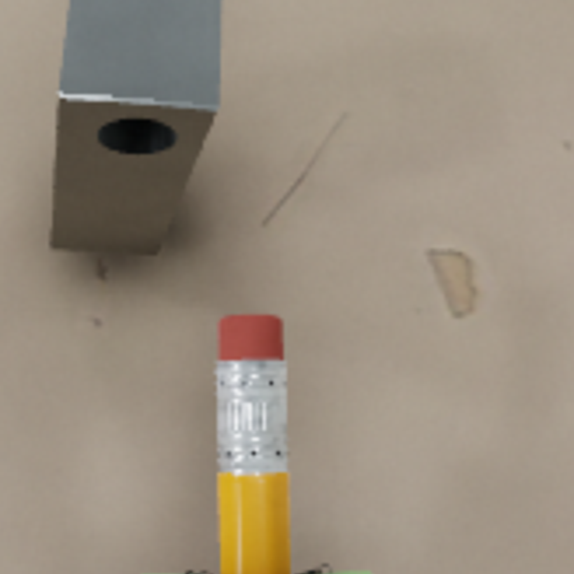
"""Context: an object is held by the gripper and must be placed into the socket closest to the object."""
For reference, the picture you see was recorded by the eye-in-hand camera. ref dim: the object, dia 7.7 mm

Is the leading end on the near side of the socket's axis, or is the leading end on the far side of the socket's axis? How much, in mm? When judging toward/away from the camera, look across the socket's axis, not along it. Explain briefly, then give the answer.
Leading end at [250, 316], socket at [137, 137]
Gap along the axis ≈ 25.0 mm
Pushed straight in, it lands at [250, 112]
Its miss has a component of 27.1 px to the near side
Scale that way ≈ 3.87 px/mm
Offset = 27.1 / 3.87 = 7.0 mm
So: 7.0 mm to the near side
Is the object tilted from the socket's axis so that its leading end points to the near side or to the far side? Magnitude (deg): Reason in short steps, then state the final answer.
If it were straight, the object would be seen about 75° from end-on
It's seen about 83° from end-on
Its rear end leans 83 - 75 = 8° to the far side, so its leading end points to the near side
So: 8° to the near side
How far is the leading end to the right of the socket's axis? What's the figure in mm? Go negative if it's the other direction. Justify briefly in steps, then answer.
Leading end at [250, 316], socket at [137, 137]
Gap along the axis ≈ 25.0 mm
Pushed straight in, it lands at [250, 112]
Its miss has a component of 113.0 px right
Scale that way ≈ 8.35 px/mm
Offset = 113.0 / 8.35 = 13.5 mm
So: 13.5
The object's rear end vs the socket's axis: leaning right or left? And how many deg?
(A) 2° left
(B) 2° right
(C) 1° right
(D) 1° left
B
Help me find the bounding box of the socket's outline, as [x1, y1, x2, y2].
[97, 118, 177, 154]
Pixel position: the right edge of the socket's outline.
[177, 137]
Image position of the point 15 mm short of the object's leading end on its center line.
[252, 456]
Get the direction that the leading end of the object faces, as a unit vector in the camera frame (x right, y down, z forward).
[-0.02, -1.00, -0.03]
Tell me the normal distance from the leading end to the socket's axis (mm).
15.2
